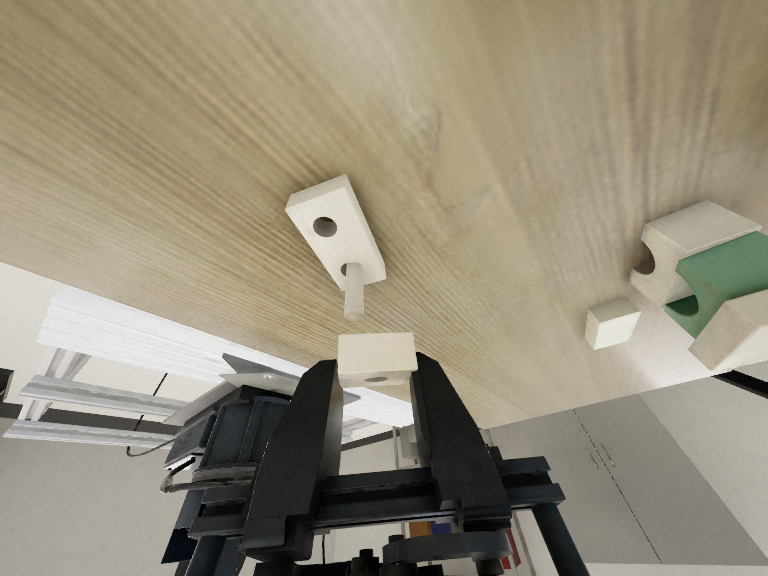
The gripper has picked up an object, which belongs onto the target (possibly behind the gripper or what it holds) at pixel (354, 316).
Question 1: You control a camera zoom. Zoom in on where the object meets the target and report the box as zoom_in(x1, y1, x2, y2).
zoom_in(320, 310, 420, 410)
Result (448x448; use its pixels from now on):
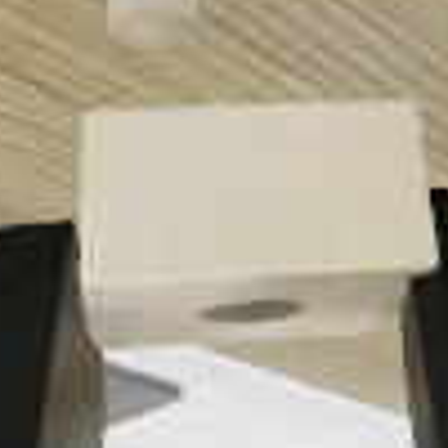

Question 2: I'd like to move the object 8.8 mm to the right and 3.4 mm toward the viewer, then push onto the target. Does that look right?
No. That move goes the wrong way. Tilt the object's tail end 11° toward the viewer, pivoting on its leading end. Move the object 8.8 mm to the left and 3.4 mm toward the viewer. Then push it straight on.

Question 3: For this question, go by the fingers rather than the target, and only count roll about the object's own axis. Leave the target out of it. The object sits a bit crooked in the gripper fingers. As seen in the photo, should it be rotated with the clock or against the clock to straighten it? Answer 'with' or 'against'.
against

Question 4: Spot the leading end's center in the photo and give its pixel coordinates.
(241, 154)

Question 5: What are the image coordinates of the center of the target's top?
(152, 28)

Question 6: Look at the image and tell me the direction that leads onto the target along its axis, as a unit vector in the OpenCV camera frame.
[-0.07, -0.73, 0.68]

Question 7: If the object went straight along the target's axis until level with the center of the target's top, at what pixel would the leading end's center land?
(235, 44)

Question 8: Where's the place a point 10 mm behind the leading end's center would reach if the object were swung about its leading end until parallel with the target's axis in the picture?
(245, 250)
